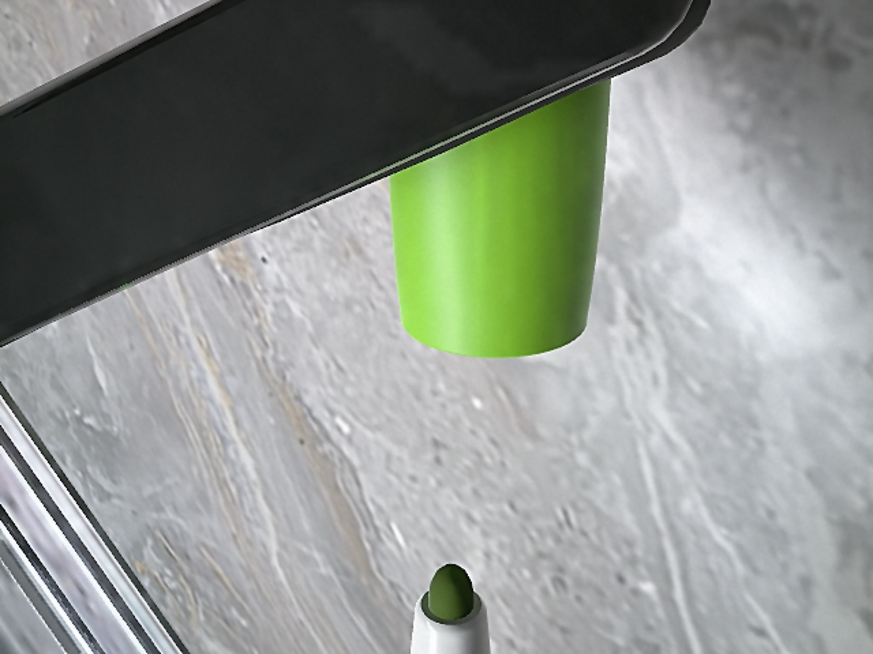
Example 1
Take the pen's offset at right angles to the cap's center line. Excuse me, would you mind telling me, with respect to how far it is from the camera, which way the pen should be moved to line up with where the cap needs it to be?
Farther from the camera
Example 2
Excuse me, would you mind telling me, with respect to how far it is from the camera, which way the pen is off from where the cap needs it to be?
Too near the camera
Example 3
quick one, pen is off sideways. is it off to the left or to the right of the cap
to the left
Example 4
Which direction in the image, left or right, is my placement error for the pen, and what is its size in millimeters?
Left, 2 mm
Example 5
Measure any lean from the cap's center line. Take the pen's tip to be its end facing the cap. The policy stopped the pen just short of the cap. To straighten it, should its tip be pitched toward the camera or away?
Its tip should be pitched away from the camera.
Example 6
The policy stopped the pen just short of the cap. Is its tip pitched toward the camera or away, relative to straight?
Its tip is pitched toward the camera.
